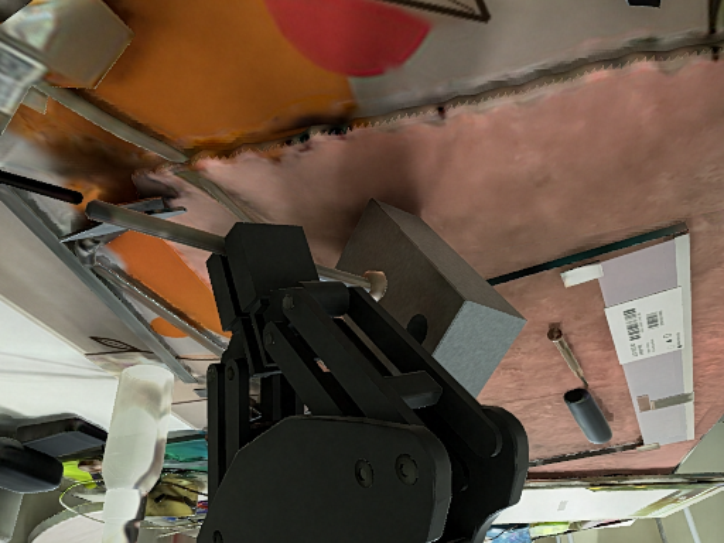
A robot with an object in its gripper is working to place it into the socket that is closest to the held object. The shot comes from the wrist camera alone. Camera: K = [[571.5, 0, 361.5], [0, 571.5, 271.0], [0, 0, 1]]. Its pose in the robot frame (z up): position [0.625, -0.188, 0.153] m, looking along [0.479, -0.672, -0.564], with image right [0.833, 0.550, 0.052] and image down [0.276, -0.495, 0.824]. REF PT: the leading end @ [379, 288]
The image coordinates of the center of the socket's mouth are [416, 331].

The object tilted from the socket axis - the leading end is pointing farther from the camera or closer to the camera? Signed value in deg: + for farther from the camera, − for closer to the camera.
+2
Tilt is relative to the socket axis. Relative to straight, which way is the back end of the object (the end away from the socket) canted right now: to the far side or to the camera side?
Camera side
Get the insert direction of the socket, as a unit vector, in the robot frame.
[1.00, 0.00, 0.00]
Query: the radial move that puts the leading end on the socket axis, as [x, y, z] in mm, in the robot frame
[0.0, -5.4, 7.1]
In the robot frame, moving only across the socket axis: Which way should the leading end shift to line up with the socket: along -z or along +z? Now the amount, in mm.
7 mm +z
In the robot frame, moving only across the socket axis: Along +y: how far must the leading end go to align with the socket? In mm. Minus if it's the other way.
-5
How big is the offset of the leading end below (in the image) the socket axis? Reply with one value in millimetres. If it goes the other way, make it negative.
-9
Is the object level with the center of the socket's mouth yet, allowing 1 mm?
no
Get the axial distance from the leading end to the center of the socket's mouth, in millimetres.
16
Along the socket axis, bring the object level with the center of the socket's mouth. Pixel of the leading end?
[424, 302]
